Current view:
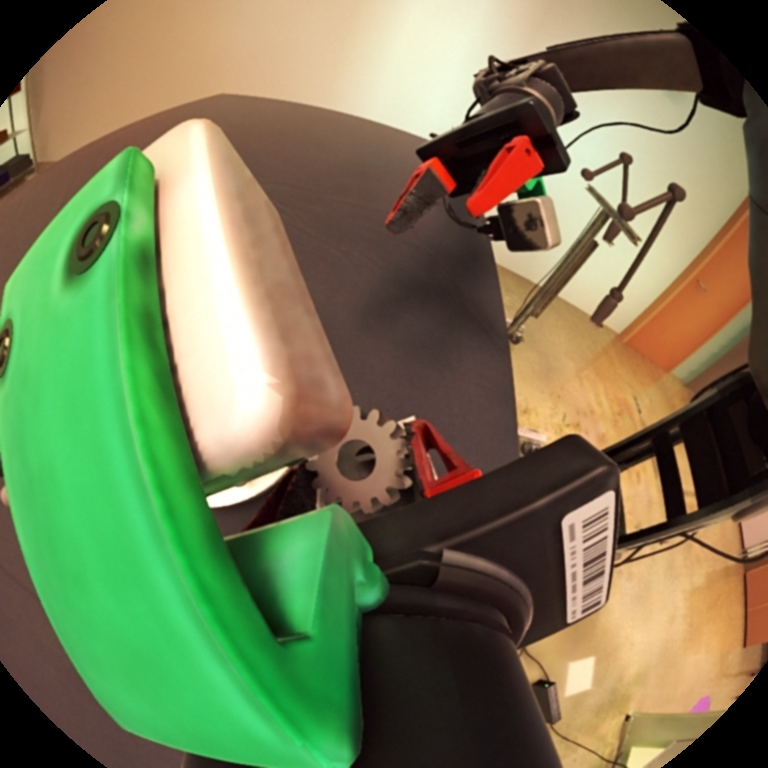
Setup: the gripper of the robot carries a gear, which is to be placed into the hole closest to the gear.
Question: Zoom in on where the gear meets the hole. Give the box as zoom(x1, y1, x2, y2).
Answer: zoom(240, 320, 490, 570)
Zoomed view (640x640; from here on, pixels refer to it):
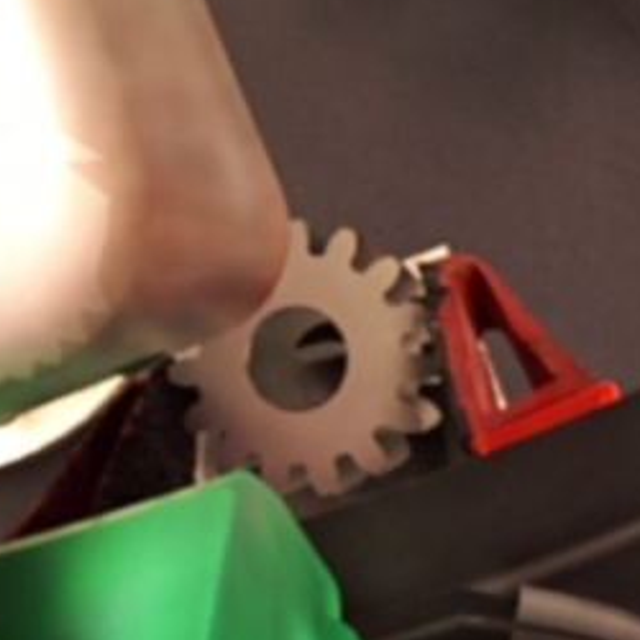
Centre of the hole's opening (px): [328, 459]
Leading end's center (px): [333, 363]
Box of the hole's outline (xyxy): [216, 343, 448, 575]
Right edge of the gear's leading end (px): [453, 359]
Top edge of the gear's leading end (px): [332, 245]
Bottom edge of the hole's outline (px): [328, 577]
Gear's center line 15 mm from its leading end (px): [313, 360]
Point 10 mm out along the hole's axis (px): [314, 457]
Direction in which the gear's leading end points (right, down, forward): [0.18, 0.26, 0.95]

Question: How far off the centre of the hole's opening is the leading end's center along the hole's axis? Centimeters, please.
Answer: Unclear from nearly end-on: roughly 0.00 to 1.70 cm. A side view would settle it.
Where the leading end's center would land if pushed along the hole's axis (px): [343, 368]

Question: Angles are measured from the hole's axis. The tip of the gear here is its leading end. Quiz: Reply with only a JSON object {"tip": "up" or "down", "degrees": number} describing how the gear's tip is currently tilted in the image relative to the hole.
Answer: {"tip": "up", "degrees": 6}

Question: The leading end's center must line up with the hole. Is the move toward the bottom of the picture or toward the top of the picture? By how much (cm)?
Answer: Down, 1.69 cm

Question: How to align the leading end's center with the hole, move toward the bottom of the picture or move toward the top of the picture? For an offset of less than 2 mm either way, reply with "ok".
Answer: Down
